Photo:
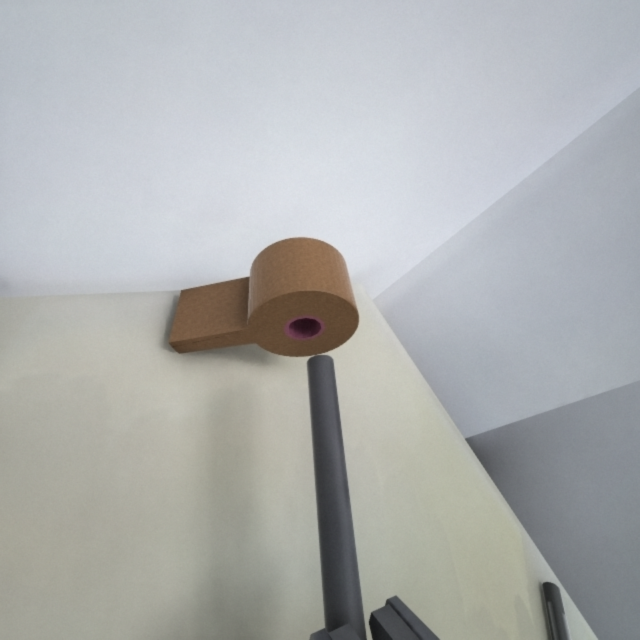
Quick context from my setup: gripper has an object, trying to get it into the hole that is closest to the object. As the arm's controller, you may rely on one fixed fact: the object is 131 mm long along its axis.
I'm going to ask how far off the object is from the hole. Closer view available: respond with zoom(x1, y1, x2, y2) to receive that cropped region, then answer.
zoom(210, 260, 420, 470)
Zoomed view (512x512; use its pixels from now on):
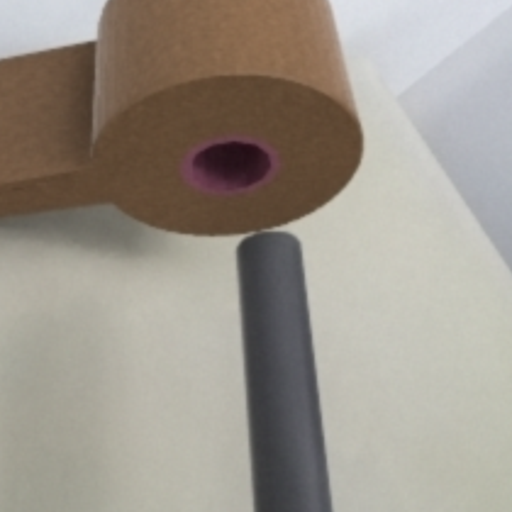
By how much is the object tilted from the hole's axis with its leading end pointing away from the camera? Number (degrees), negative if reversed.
-7
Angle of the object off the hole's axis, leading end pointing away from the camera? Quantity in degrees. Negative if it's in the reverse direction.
-7
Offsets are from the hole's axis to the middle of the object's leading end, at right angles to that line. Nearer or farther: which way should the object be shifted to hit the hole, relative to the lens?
Farther
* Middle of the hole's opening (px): [230, 167]
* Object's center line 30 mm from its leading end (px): [286, 430]
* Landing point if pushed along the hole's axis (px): [256, 146]
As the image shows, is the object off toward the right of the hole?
Yes
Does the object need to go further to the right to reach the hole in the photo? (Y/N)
N
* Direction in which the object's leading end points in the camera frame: [-0.09, -0.86, 0.50]
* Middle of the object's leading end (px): [268, 240]
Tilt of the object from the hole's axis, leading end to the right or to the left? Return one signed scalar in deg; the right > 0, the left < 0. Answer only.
2
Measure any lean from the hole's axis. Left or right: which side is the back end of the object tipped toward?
Left
